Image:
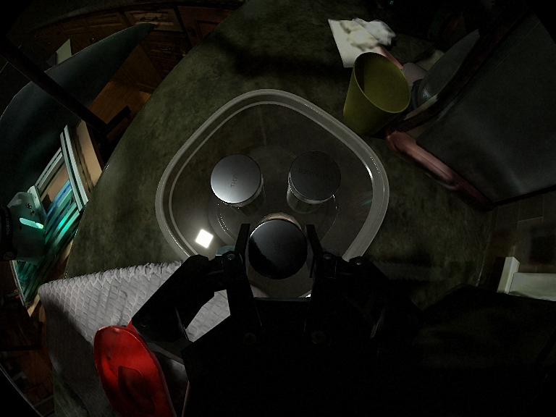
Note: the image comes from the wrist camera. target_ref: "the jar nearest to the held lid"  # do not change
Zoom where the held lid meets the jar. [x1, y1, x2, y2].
[220, 180, 330, 290]
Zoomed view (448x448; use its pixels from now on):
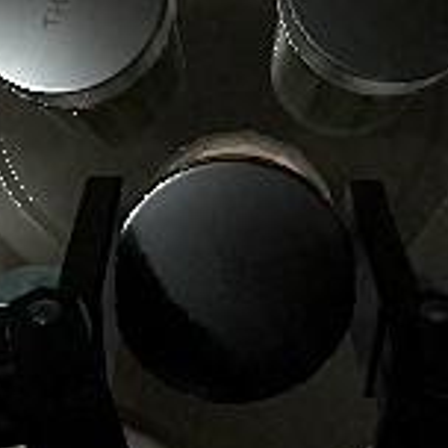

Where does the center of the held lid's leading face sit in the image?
(233,273)

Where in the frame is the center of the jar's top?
(238,226)

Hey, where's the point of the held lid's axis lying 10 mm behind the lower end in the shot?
(232,280)

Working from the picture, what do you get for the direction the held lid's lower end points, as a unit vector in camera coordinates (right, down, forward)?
[0.01, 0.04, 1.00]

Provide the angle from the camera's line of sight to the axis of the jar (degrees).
2

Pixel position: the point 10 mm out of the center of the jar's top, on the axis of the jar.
(238,223)

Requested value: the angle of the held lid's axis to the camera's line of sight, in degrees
8

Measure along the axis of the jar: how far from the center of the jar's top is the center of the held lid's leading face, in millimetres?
Unclear when looking along the axis: roughly 0 to 12 mm. A look from the side would help.

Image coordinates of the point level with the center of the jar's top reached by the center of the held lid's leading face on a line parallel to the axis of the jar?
(233,272)

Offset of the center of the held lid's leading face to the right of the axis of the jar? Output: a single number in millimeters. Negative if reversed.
-1

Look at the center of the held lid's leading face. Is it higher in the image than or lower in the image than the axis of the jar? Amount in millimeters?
9 mm lower

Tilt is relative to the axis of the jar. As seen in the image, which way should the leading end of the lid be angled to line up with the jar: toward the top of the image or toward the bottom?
bottom

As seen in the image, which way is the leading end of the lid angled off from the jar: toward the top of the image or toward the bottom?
top
